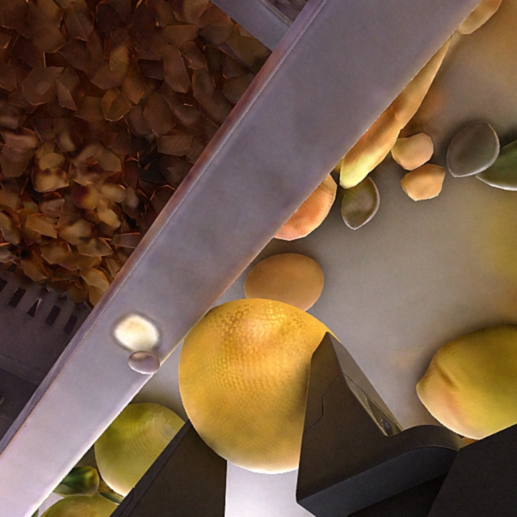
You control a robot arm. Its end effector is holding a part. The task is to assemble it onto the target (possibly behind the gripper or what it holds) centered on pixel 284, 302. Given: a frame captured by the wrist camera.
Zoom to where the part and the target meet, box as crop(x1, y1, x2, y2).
crop(150, 257, 410, 517)
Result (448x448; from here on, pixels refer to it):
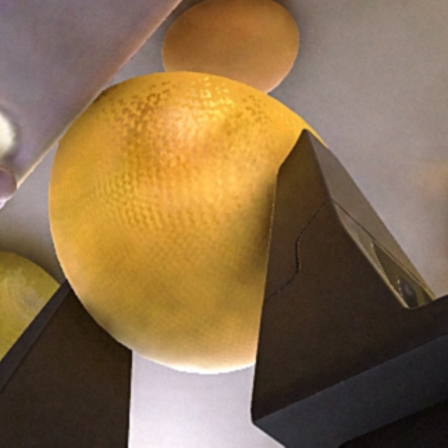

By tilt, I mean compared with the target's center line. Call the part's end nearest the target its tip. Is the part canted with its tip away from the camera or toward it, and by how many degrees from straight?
Tip away from the camera, 6°

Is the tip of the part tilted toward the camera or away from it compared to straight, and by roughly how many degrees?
Away from the camera, 6°

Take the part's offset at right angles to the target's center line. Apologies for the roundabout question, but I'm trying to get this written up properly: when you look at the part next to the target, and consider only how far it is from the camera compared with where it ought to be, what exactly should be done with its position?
Move it closer to the camera

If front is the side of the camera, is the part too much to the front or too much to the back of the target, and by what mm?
Too much to the back, 3.6 mm.

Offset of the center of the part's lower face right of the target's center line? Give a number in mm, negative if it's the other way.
-7.5

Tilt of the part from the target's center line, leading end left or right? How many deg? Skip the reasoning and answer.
5° right

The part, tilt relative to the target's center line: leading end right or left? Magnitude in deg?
5° right

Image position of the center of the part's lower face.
[195, 204]

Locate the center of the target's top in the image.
[230, 79]

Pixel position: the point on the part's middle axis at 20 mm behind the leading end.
[183, 280]

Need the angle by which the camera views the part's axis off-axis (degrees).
40

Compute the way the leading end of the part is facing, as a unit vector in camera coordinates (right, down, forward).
[0.11, -0.46, 0.88]

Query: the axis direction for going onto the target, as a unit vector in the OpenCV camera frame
[0.02, -0.55, 0.84]

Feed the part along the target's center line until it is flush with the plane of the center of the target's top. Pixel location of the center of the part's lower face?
[197, 91]
